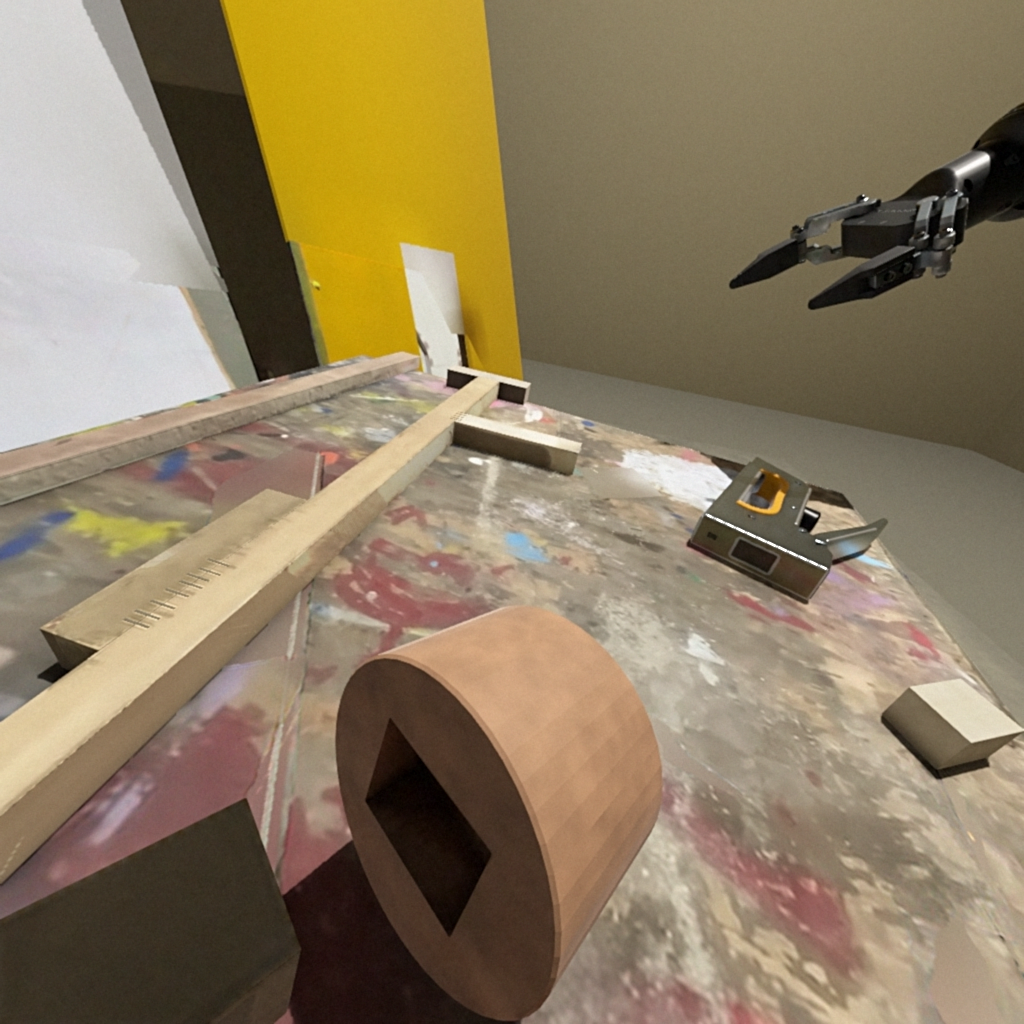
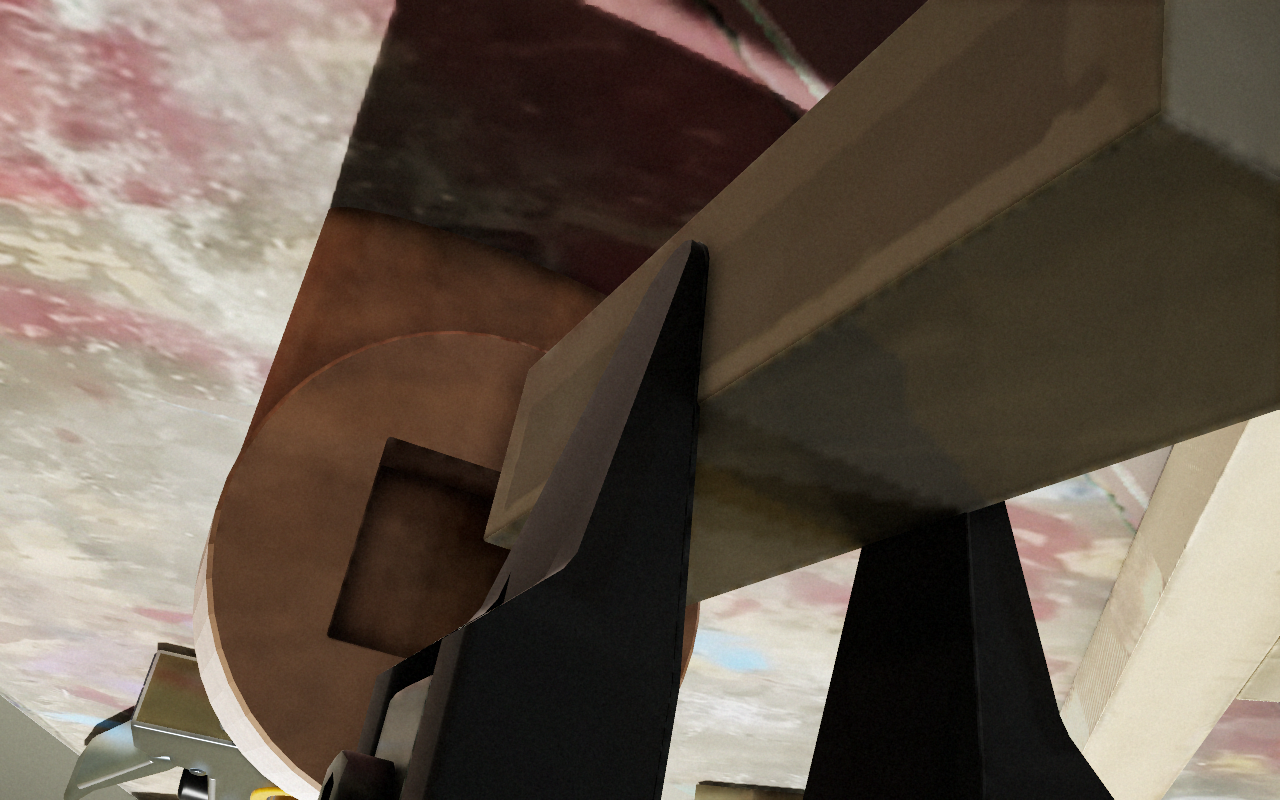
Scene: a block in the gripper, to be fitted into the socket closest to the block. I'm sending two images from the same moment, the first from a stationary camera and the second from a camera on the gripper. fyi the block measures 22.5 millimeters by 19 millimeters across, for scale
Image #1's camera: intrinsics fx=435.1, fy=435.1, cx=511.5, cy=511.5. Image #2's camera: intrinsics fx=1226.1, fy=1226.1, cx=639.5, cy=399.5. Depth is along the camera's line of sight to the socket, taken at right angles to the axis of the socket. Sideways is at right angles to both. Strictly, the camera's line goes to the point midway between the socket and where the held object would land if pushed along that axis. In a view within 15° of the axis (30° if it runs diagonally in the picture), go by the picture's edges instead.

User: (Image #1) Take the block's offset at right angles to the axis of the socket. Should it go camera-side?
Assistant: Yes.

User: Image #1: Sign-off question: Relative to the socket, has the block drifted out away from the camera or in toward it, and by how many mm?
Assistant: Out away from the camera, 9.2 mm

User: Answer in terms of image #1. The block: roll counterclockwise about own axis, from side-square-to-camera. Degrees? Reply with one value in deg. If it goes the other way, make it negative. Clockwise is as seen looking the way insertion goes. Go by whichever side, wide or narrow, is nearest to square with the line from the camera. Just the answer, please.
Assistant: 21.1

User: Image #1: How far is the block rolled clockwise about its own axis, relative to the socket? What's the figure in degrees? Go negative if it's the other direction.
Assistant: 0.5

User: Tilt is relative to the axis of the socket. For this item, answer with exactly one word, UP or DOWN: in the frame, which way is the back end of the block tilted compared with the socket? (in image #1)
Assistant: UP

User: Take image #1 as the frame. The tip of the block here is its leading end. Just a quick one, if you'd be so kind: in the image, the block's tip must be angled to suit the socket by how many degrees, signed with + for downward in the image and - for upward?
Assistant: -2.1°

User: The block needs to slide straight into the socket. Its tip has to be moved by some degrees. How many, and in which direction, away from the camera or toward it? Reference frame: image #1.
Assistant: 2.8 degrees, away from the camera.

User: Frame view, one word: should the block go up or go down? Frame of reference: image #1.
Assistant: down
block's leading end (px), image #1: (266, 899)
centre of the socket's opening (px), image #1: (418, 823)
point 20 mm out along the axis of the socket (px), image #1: (299, 915)
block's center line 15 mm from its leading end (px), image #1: (134, 987)
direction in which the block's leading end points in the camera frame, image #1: [0.69, -0.09, 0.72]
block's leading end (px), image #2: (606, 488)
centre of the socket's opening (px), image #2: (473, 567)
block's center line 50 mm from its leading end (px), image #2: (896, 317)
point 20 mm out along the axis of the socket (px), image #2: (522, 535)
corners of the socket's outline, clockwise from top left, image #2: (388, 435), (604, 505), (559, 700), (325, 636)
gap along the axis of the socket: 20.8 mm
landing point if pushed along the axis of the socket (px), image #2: (545, 526)
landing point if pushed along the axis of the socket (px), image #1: (387, 813)

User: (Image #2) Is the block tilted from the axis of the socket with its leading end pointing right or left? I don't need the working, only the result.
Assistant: left

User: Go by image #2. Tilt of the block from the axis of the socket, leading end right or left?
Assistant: left
